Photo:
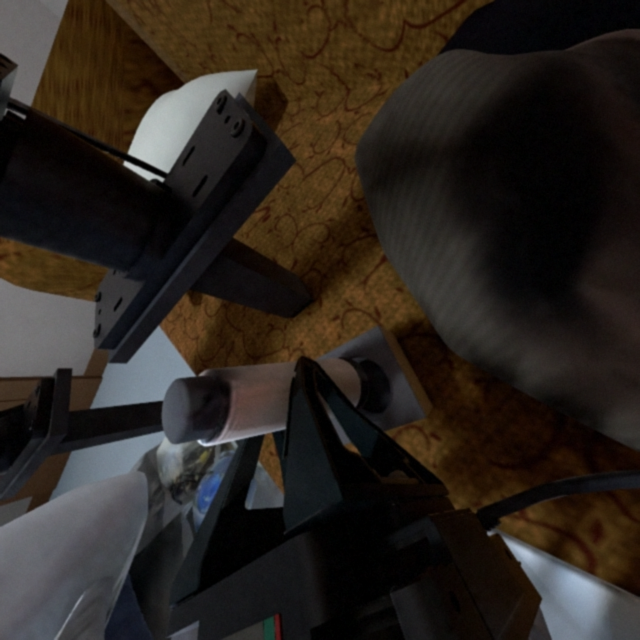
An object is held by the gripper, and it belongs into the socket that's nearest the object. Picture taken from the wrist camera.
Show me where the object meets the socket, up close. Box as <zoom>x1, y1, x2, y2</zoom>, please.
<zoom>70, 220, 440, 590</zoom>
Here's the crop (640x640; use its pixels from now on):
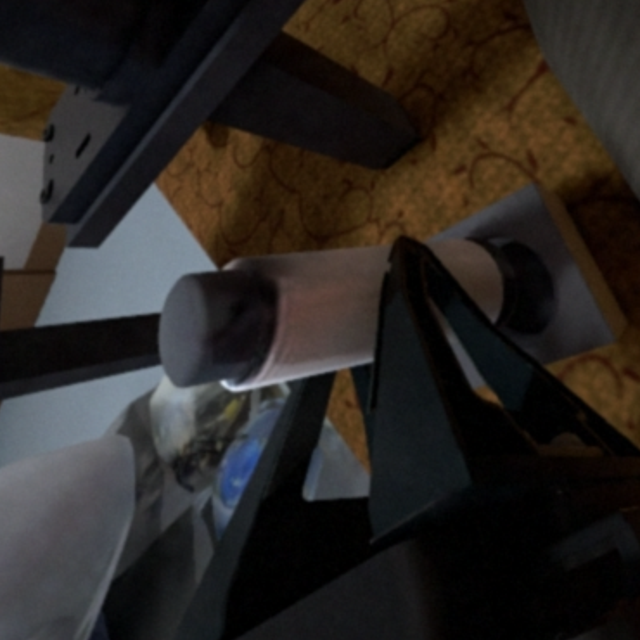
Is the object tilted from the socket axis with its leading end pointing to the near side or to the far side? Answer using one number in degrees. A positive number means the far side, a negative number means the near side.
-4
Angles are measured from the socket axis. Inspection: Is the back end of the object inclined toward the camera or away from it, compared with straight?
The back end is inclined 4° away from the camera.
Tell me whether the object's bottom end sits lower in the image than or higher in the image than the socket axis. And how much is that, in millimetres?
Higher, 4.6 mm
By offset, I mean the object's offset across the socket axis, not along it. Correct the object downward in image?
Yes
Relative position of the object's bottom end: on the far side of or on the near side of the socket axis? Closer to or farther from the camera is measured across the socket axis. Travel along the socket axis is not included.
Far side
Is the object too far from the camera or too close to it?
Too far from the camera, by 13.6 mm.
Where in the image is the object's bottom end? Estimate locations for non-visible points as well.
[471, 286]
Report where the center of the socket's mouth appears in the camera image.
[501, 290]
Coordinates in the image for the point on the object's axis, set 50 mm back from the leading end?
[405, 296]
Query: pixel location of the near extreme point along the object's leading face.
[515, 277]
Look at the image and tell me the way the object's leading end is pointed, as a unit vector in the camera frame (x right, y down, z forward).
[0.57, 0.16, 0.80]
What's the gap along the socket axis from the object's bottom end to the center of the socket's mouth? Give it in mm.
2.1 mm
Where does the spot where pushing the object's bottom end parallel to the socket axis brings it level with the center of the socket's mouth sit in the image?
[473, 285]
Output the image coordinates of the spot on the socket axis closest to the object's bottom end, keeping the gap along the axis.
[499, 291]
